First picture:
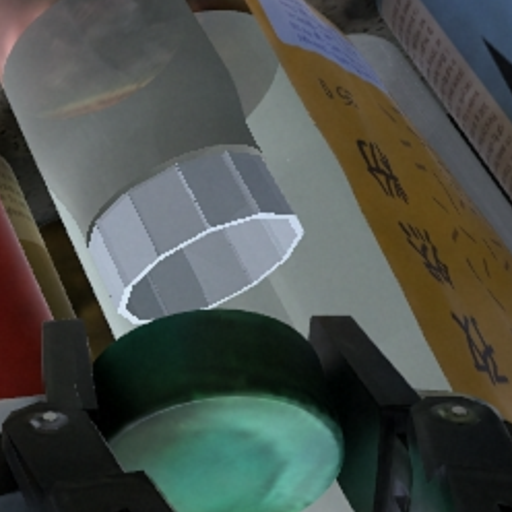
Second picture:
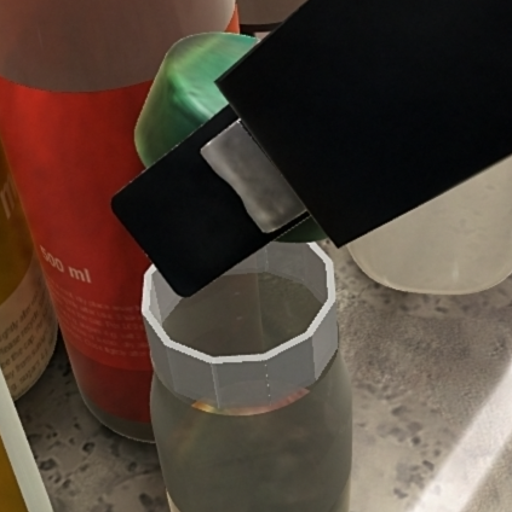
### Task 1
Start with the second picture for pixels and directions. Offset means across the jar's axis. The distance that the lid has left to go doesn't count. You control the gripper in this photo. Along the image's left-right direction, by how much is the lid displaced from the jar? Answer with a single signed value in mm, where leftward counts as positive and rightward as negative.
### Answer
-3.5 mm
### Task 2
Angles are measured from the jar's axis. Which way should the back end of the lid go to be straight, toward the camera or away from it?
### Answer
Toward the camera, by 6°.
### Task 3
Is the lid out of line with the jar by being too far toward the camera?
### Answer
No
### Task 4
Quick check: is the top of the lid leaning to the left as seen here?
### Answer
No.
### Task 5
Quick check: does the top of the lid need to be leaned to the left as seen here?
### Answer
Yes.
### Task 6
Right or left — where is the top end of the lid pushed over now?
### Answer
It is pushed over to the right.
